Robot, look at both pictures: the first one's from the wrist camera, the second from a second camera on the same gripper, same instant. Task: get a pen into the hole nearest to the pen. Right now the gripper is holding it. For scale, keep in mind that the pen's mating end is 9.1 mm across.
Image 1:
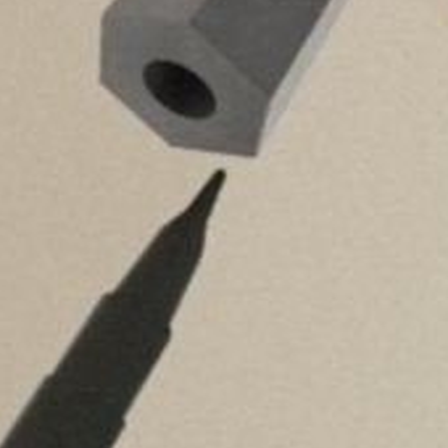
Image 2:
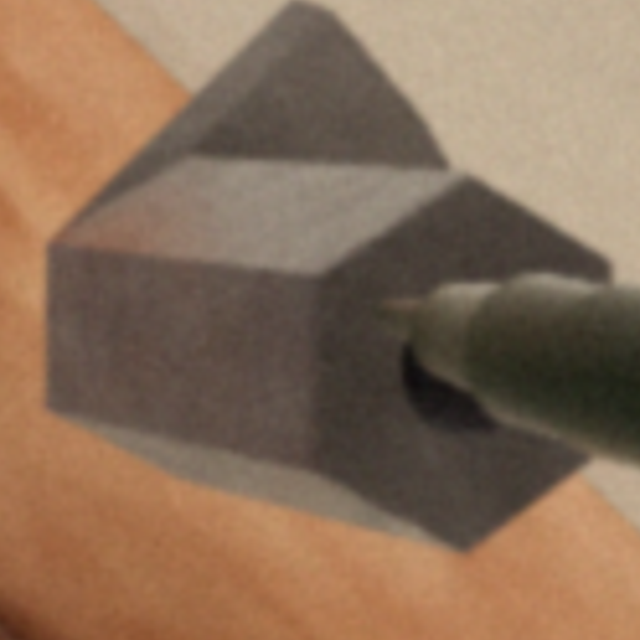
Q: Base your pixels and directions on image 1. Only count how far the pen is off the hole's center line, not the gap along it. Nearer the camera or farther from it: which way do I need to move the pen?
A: Nearer the camera.
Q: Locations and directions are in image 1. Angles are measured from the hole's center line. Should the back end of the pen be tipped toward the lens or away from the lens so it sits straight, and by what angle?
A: Away from the lens, 2°
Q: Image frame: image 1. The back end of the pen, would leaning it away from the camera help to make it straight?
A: Yes
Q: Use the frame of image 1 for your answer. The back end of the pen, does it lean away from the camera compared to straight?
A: No
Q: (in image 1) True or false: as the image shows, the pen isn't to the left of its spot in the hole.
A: True
